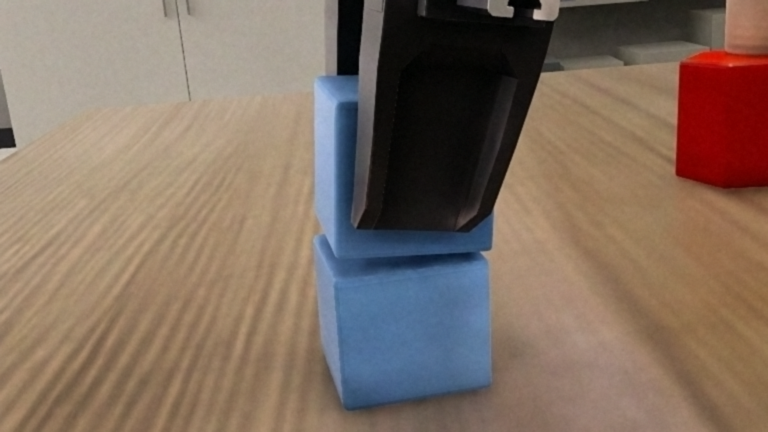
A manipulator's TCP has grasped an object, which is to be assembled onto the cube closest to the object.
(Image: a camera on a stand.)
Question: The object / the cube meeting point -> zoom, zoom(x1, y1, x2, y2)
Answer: zoom(240, 60, 580, 400)
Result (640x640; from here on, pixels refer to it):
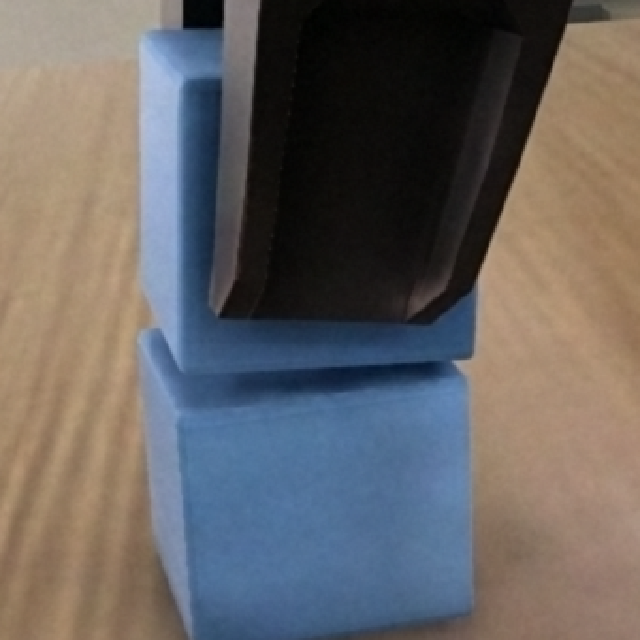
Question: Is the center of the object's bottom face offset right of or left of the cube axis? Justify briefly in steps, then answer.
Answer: Lower end at [297, 321], cube at [292, 347]
Gap along the axis ≈ 3.5 mm
Pushed straight on, it lands at [299, 353]
Its miss has a component of 6.9 px right
Scale that way ≈ 9.76 px/mm
Offset = 6.9 / 9.76 = 0.7 mm
=> Right
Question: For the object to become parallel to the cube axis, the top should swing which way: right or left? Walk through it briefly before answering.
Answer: Lower end at [297, 321]
10 mm back along its center line: [299, 225]
If it were straight, that would be at [290, 225]
The difference has a component of 9.3 px right
At about 10.05 px/mm, that's 9.3 / 10.05 = 0.9 mm
Its top leans asin(0.9 / 10) = 5° that way, so its lower end points left
=> Left
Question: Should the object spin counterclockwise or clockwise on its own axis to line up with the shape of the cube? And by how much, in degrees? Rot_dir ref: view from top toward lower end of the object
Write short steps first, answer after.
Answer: Across its lower end, its midline runs from [157, 327] to [432, 314]
Matched to the cube, that would run from [157, 327] to [432, 315]
So it's rolled about 1° counterclockwise
=> Clockwise, 1°
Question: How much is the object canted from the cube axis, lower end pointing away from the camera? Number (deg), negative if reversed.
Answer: 0
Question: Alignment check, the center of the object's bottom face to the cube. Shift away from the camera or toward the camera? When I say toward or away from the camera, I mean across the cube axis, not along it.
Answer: Away
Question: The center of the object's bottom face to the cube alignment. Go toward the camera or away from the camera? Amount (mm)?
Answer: Away, 2.0 mm
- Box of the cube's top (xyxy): [135, 290, 472, 416]
